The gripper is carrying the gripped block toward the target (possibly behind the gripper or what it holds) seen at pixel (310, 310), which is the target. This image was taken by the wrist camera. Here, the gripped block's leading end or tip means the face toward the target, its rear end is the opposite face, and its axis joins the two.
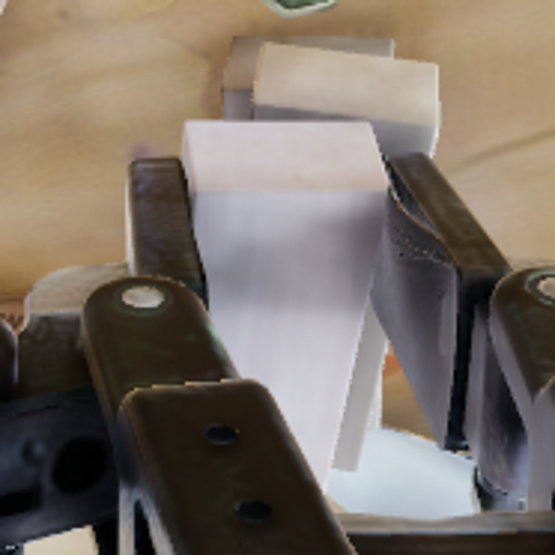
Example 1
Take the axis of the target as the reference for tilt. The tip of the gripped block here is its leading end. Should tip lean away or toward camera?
toward
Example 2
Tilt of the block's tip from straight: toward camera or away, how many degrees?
Away, 2°
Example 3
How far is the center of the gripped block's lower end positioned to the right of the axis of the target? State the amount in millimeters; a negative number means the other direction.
-9
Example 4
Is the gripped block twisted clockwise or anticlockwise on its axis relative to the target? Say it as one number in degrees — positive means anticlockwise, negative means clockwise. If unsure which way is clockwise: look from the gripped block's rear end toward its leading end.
-1
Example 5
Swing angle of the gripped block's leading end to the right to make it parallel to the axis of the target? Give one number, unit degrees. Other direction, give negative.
13
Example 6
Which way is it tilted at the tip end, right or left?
left
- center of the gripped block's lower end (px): (247, 322)
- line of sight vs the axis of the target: 47 degrees
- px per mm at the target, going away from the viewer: 4.6
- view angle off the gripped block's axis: 47 degrees
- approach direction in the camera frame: [0.20, -0.62, 0.76]
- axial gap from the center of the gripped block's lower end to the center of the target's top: 4 mm
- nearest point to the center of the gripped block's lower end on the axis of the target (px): (308, 332)
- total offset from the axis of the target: 9 mm
